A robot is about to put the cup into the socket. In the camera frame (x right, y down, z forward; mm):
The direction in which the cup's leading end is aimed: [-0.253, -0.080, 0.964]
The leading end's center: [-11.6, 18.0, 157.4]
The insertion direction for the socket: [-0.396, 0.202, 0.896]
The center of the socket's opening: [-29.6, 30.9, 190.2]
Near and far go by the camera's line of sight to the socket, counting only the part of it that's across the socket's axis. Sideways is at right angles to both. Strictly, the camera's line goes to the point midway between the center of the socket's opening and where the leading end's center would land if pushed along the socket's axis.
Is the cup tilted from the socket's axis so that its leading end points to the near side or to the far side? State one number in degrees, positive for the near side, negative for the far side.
-12
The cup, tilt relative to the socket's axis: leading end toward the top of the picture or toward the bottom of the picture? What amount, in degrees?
Up, 14 degrees
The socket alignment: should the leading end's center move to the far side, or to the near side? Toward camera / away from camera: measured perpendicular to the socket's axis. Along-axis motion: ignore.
Near side
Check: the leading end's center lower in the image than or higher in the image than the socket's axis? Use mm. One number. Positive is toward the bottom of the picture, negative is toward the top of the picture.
-4.5
